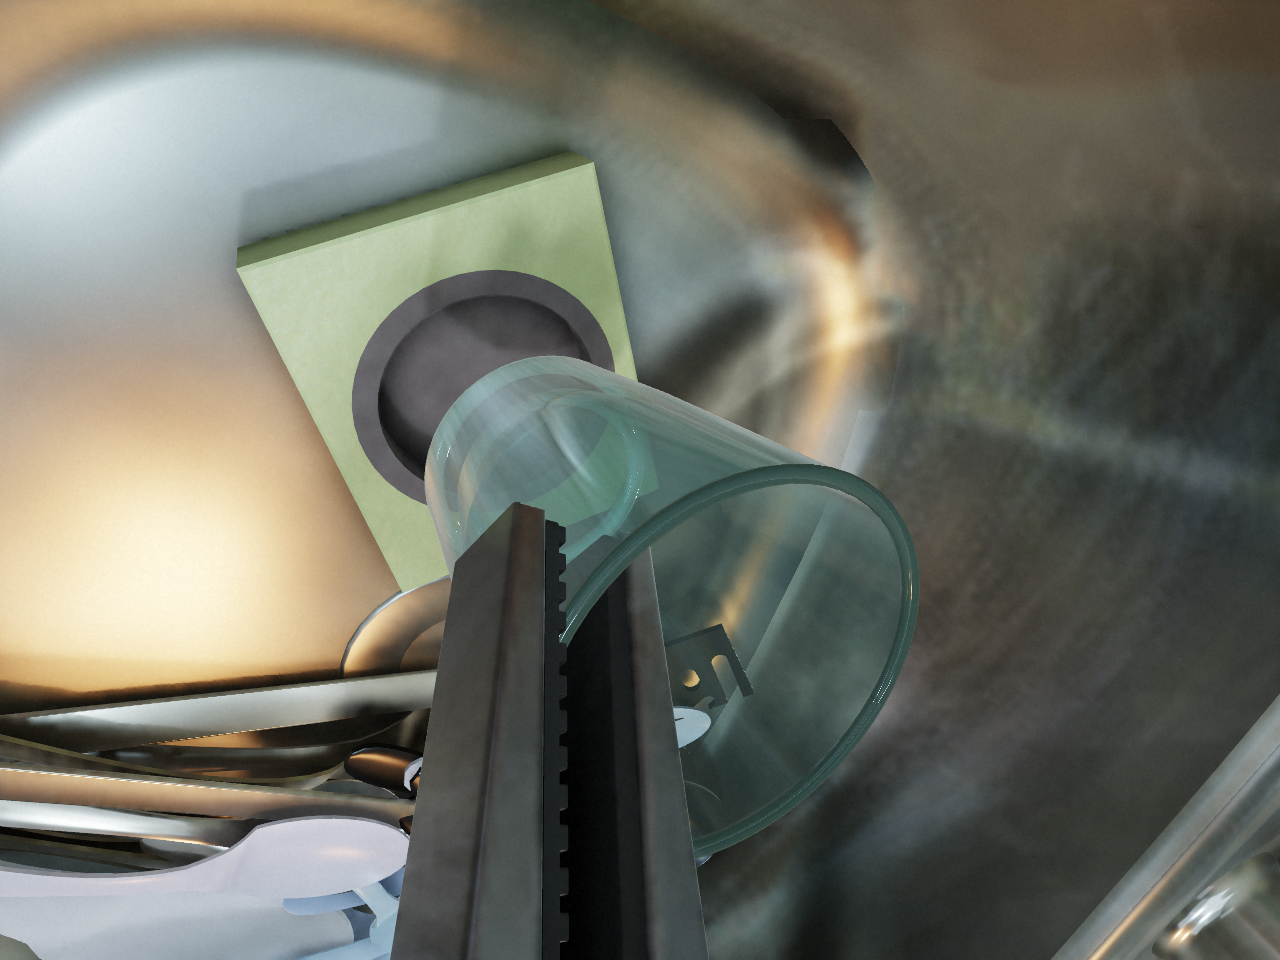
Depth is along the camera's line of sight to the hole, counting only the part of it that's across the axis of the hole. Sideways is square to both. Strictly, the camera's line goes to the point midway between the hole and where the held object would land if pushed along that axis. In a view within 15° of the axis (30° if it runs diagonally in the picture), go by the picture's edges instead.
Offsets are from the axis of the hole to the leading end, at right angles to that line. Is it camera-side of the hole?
No.
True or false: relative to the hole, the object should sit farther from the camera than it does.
False
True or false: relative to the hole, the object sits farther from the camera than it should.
True
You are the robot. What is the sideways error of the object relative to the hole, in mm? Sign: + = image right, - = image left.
+2.2 mm
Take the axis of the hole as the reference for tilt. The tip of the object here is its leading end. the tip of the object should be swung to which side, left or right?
right
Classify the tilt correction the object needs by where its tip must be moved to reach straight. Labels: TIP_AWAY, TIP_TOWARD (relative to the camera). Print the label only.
TIP_TOWARD
